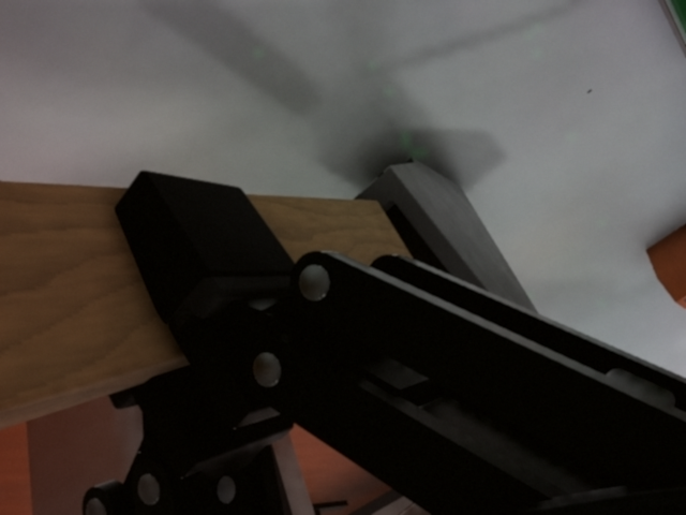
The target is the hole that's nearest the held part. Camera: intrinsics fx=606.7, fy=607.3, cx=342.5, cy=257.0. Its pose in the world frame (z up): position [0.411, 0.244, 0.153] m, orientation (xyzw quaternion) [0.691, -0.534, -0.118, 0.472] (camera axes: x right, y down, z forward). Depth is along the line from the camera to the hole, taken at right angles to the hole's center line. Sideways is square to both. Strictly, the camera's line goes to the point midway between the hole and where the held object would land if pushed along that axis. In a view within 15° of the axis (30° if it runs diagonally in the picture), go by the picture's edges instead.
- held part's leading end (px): [391, 248]
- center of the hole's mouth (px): [409, 248]
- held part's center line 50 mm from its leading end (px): [278, 262]
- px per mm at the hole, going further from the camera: 3.6
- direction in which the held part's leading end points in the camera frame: [0.46, -0.06, 0.89]
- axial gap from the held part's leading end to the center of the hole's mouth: 12.1 mm
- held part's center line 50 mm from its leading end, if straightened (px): [290, 297]
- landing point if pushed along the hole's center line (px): [407, 240]
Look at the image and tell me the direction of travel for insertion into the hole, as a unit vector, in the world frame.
[-0.31, -0.83, -0.47]
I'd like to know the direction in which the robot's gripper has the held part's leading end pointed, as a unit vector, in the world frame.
[-0.37, -0.86, -0.36]
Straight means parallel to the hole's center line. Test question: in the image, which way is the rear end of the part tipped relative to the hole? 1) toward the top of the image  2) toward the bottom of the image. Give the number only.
1
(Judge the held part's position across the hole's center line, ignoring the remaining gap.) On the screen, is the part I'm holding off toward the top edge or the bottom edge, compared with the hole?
top
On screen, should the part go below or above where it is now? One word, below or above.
below
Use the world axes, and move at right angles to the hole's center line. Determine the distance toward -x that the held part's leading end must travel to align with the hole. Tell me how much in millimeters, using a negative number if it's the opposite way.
1.1
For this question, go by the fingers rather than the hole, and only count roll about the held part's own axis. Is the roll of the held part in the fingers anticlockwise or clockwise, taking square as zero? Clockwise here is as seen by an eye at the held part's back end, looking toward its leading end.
clockwise
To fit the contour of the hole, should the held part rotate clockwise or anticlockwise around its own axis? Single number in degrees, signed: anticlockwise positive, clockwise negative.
4
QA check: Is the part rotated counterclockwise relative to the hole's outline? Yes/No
No
